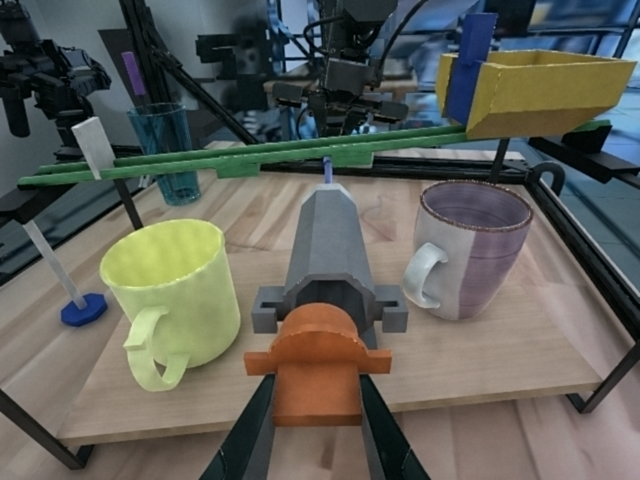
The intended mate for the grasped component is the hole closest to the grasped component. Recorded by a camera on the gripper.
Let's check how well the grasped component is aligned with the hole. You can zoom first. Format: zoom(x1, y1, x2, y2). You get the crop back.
zoom(190, 210, 420, 440)
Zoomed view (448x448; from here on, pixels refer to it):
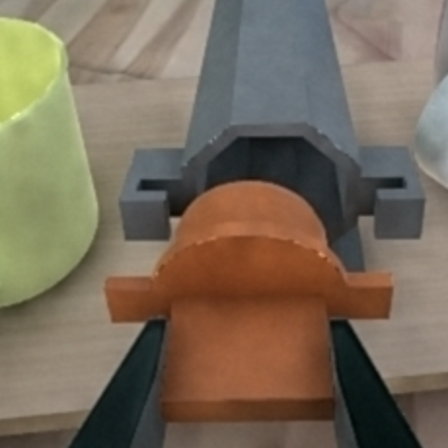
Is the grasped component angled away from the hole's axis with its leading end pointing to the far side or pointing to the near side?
Near side
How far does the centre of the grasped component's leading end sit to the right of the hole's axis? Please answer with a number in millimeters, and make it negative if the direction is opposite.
-5.5
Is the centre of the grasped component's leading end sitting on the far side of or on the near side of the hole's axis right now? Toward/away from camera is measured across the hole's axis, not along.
Far side
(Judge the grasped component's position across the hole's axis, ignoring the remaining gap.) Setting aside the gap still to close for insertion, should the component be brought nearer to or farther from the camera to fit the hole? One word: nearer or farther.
nearer
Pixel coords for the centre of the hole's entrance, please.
[271, 197]
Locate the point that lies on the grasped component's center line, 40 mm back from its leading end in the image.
[248, 381]
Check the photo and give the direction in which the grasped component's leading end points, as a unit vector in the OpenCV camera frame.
[0.01, -0.52, 0.86]
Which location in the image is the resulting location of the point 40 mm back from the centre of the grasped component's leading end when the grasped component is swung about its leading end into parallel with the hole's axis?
[244, 372]
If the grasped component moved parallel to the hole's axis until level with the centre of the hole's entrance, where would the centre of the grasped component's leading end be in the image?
[251, 206]
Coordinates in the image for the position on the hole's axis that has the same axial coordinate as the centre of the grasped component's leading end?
[271, 223]
